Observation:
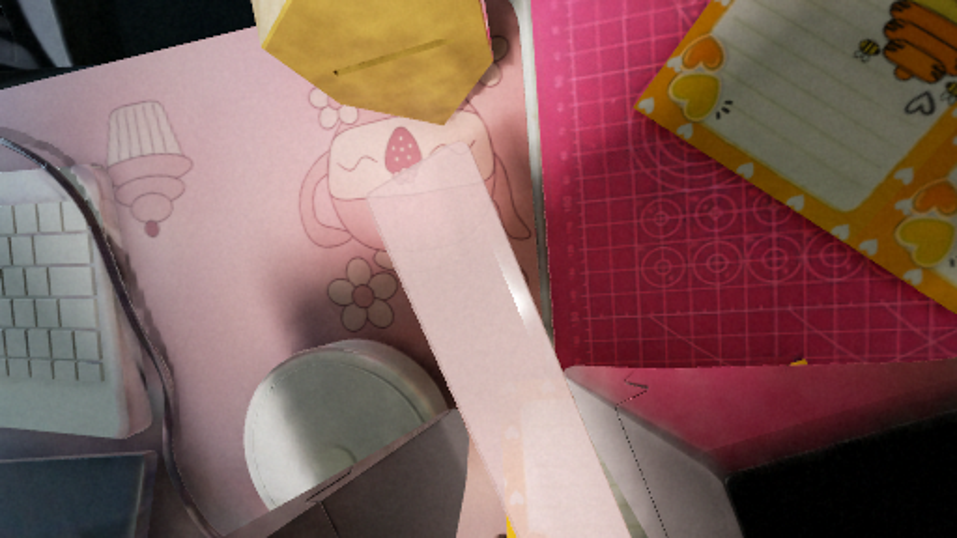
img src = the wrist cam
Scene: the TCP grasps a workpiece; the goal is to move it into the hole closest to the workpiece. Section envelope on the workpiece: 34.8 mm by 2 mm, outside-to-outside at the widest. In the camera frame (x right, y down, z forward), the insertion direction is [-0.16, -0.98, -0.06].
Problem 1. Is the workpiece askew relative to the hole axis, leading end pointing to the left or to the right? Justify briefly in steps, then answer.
Leading end at (409, 168)
50 mm back along its center line: (482, 336)
If it were straight, that would be at (441, 350)
The difference has a component of 42.6 px to the right
At about 3.59 px/mm, that's 42.6 / 3.59 = 11.9 mm
Its rear end leans asin(11.9 / 50) = 14° that way, so its leading end points to the left
So: left

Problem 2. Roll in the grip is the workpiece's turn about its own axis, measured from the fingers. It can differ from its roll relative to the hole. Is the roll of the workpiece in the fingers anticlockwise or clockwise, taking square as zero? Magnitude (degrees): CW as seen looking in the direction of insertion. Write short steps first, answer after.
Across its leading end, its midline runs from (364, 195) to (462, 137)
Square in the fingers, that would run from (354, 194) to (467, 141)
So it's rolled about 16° anticlockwise
So: anticlockwise, 16°

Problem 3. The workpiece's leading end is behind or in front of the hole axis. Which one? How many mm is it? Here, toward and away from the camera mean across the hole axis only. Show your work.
Leading end at (409, 168), hole at (391, 56)
Gap along the axis ≈ 32.5 mm
Pushed straight in, it lands at (387, 43)
Its miss has a component of 14.0 px toward the viewer
Scale that way ≈ 2.51 px/mm
Offset = 14.0 / 2.51 = 5.6 mm
So: in front, 5.6 mm

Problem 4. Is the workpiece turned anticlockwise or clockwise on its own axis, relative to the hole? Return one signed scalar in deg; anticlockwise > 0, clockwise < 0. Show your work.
Across its leading end, its midline runs from (364, 195) to (462, 137)
Matched to the hole, that would run from (356, 195) to (466, 140)
So it's rolled about 12° anticlockwise
So: +12

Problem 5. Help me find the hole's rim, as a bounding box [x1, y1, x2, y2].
[333, 39, 454, 75]

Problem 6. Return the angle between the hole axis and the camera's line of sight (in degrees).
58°

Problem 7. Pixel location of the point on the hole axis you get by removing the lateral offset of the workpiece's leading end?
(412, 174)
